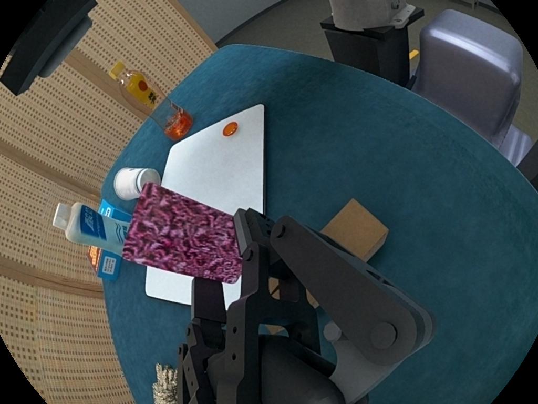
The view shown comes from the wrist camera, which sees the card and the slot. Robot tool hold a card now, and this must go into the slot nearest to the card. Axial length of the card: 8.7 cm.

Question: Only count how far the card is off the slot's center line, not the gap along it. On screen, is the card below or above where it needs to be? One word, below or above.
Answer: above

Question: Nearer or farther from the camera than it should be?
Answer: farther

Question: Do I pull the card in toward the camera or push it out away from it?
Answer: Pull it in toward the camera, 27.9 mm.

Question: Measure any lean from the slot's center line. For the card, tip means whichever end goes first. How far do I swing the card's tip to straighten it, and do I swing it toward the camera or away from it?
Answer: 23°, away from the camera
